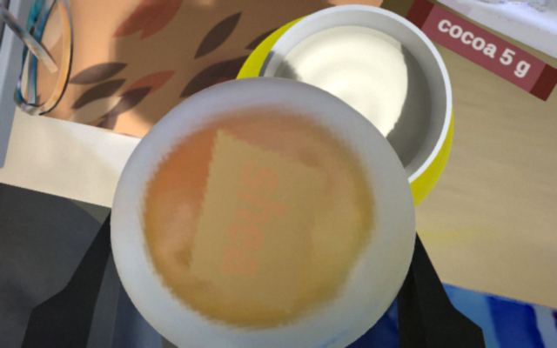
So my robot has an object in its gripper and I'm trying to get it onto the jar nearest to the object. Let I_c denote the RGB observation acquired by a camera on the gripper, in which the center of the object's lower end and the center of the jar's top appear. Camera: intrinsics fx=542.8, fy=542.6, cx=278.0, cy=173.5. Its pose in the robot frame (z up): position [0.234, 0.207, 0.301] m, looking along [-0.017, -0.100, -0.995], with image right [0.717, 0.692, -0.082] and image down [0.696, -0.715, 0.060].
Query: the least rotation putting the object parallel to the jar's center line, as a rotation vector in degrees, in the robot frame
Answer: [-3, -13, 0]

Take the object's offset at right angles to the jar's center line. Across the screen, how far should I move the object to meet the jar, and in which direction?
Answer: 23.6 mm to the right

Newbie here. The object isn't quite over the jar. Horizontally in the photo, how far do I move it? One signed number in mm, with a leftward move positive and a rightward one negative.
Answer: -23.6 mm

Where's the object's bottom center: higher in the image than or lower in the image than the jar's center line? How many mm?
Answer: Lower, 30.2 mm

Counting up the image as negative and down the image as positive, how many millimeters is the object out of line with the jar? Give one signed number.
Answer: +30.2 mm

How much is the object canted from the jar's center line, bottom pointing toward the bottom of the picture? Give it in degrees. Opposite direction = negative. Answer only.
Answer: -11

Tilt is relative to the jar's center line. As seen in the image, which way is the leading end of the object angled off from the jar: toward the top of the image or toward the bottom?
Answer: top

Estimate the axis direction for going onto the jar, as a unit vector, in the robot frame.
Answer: [0.00, 0.00, -1.00]

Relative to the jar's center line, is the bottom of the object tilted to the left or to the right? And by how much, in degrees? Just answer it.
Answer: Left, 7 degrees

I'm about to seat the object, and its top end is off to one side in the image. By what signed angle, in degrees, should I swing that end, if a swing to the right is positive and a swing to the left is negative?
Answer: -7°

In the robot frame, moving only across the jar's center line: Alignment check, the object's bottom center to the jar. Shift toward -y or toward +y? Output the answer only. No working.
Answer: +y
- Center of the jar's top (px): [351, 104]
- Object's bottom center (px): [263, 215]
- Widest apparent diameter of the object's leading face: 274 px
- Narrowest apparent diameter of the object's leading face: 260 px
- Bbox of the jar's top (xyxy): [254, 5, 451, 201]
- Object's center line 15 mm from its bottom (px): [265, 236]
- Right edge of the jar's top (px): [452, 103]
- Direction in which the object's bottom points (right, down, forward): [-0.04, -0.25, 0.97]

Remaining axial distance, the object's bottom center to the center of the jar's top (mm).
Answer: Unclear from nearly end-on: probably 25 to 43 mm. A look from the side would settle it.
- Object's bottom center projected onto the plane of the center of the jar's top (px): [276, 199]
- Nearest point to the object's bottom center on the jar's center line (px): [359, 93]
